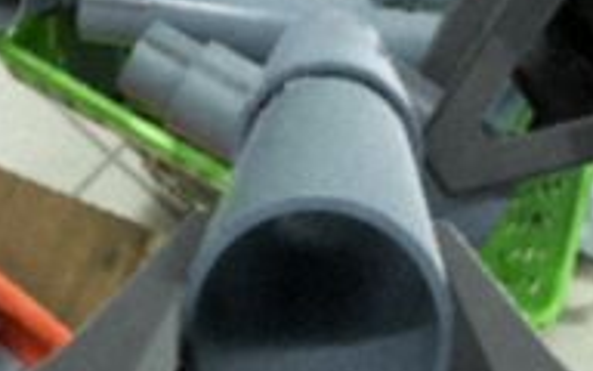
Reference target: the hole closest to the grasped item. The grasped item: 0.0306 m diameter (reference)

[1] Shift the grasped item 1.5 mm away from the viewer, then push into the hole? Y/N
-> Yes. It's already straight, so go ahead.
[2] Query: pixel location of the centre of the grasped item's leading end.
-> [328, 159]
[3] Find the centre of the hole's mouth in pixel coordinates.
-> [327, 156]
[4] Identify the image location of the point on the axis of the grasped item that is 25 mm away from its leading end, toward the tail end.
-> [324, 214]
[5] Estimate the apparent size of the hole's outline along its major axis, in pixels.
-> 169
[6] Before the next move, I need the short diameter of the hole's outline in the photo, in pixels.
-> 165
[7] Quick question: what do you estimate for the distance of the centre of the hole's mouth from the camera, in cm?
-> 14.9 cm
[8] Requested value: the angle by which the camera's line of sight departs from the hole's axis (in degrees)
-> 17
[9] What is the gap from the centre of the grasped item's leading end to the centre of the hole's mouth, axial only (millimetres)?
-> 7.1
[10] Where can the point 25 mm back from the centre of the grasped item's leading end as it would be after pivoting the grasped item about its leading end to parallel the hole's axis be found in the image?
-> [326, 211]
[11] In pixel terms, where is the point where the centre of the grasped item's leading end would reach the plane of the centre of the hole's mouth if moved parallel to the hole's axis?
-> [328, 148]
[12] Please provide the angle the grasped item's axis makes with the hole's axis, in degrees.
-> 2
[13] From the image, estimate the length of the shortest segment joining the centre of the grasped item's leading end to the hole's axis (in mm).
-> 1.5
